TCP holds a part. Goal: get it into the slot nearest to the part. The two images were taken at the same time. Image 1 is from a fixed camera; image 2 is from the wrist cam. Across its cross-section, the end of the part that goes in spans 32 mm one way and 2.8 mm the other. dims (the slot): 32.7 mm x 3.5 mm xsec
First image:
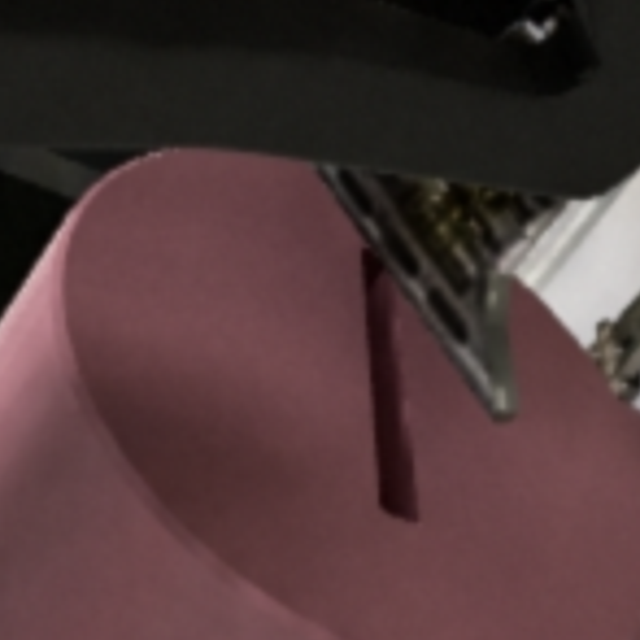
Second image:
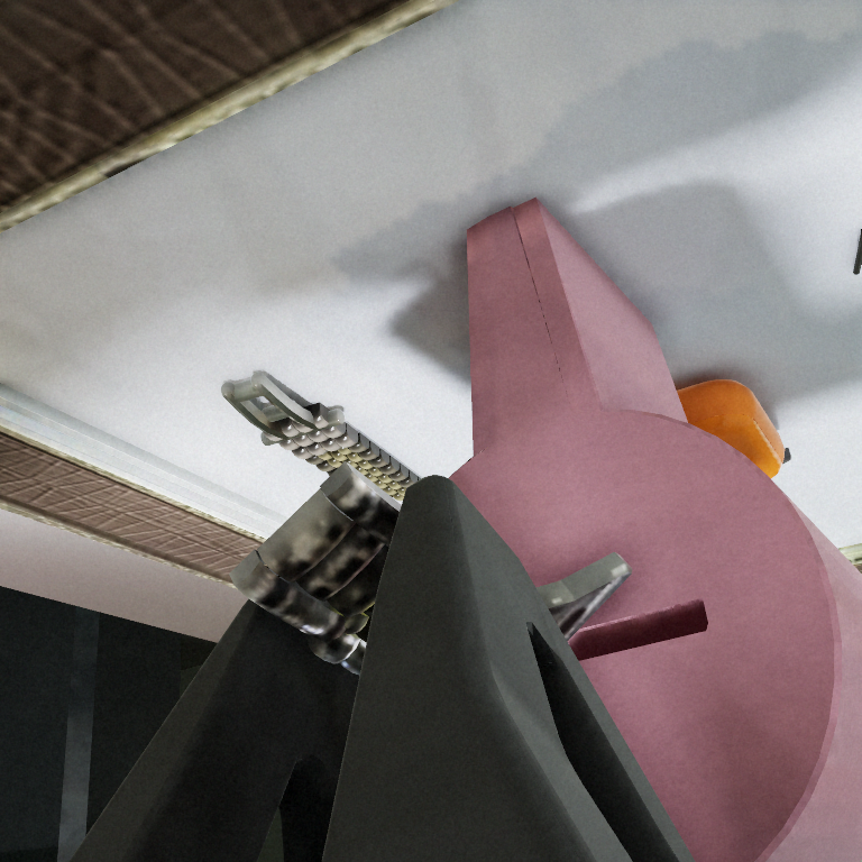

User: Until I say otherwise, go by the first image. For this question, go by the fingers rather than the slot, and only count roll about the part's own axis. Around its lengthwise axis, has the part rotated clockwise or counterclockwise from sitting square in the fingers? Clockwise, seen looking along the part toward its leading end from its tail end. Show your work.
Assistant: Across its leading end, its midline runs from (306, 152) to (499, 423)
Square in the fingers, that would run from (346, 167) to (456, 414)
So it's rolled about 19° counterclockwise
So: Counterclockwise
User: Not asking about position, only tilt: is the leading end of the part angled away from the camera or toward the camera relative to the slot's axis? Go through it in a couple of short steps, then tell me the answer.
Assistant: If it were straight, the part would be seen about 61° from end-on
It's seen about 68° from end-on
Its tail end leans 68 - 61 = 7° away from the camera, so its leading end points toward the camera
So: Toward
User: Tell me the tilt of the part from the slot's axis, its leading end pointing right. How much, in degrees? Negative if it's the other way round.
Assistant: -5
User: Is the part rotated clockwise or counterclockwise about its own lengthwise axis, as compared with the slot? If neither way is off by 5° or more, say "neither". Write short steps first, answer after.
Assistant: Across its leading end, its midline runs from (306, 152) to (499, 423)
Matched to the slot, that would run from (376, 183) to (420, 398)
So it's rolled about 32° counterclockwise
So: Counterclockwise
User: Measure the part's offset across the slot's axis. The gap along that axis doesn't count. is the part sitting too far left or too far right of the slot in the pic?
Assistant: too far left
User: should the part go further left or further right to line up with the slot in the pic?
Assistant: further right
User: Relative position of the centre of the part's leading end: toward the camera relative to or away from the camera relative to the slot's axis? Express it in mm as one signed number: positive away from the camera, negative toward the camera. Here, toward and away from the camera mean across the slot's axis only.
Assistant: 0.5
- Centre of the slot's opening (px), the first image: (386, 367)
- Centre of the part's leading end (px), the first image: (395, 277)
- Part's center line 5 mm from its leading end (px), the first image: (432, 233)
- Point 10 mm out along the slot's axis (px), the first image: (449, 279)
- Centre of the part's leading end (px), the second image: (526, 671)
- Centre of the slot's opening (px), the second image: (568, 647)
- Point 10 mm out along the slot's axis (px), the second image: (526, 632)
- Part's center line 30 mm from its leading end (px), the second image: (335, 583)
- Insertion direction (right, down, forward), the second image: [0.55, 0.33, 0.77]
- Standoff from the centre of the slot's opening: 6.9 mm
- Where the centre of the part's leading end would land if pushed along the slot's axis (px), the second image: (555, 679)
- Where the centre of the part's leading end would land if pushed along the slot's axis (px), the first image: (352, 337)
